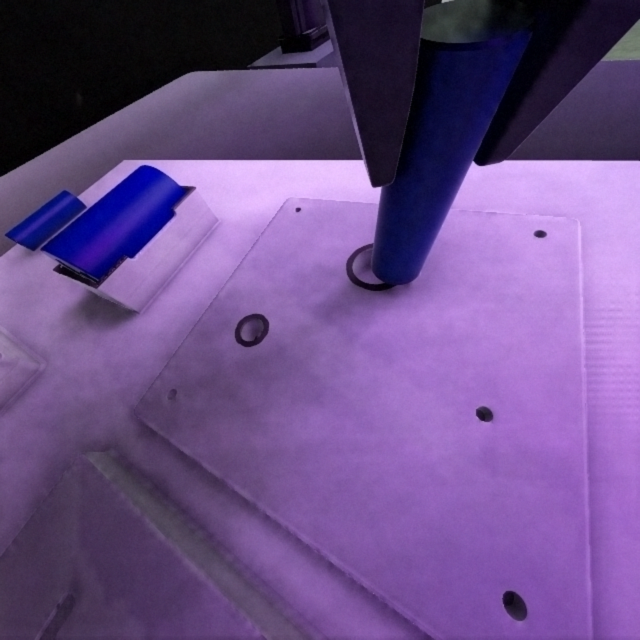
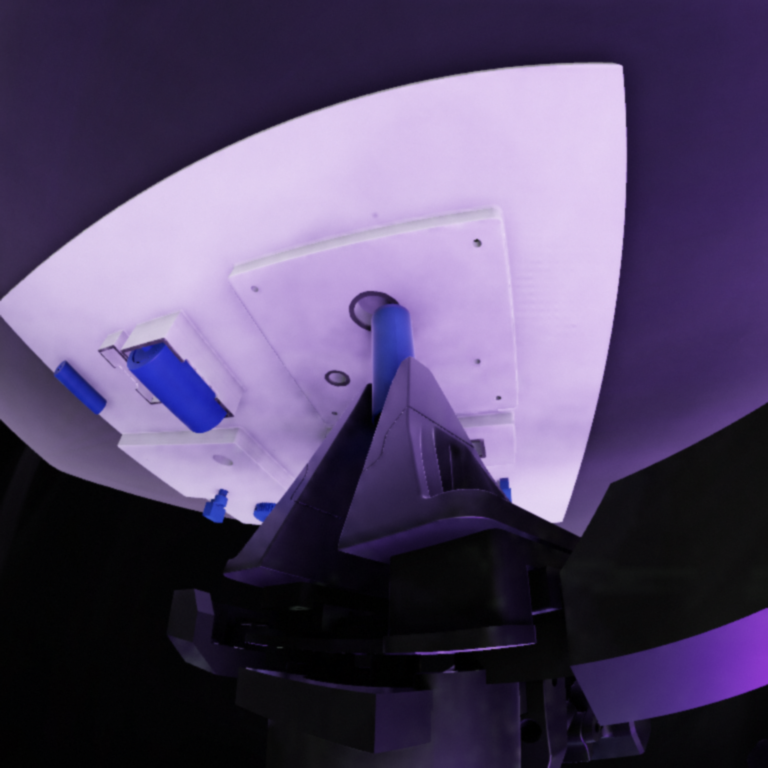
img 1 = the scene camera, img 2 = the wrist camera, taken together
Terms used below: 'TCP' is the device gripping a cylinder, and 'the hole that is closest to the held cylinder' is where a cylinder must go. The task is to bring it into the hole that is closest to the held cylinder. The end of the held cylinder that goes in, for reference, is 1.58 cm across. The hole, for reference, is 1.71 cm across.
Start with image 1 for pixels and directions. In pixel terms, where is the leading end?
(395, 265)
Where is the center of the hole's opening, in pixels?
(376, 264)
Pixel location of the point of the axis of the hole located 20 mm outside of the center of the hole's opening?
(376, 214)
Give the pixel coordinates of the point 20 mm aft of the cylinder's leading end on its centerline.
(411, 213)
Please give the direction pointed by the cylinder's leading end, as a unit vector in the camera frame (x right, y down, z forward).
[0.11, 0.42, 0.90]
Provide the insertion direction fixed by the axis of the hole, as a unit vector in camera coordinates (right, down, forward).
[0.21, 0.48, 0.85]
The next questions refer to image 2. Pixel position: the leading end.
(391, 318)
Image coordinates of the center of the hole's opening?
(375, 312)
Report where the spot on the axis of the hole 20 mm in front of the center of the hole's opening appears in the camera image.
(368, 347)
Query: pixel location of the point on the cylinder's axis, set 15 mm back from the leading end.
(393, 344)
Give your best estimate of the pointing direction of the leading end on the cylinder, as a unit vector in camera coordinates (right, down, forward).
[-0.03, -0.78, 0.63]
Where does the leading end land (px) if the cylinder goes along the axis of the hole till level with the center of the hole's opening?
(392, 312)
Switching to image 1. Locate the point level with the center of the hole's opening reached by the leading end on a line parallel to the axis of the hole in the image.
(394, 272)
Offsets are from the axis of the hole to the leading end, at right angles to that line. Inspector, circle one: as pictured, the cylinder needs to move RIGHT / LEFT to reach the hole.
Left
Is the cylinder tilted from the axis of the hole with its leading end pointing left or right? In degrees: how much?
left, 7 degrees
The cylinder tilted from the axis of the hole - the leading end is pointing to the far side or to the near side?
far side
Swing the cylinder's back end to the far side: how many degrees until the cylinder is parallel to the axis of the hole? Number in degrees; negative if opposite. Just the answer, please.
+4
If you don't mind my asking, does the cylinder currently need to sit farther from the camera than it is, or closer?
farther
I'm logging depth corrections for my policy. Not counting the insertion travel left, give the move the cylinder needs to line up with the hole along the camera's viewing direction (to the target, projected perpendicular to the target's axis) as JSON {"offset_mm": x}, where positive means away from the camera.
{"offset_mm": 3.4}
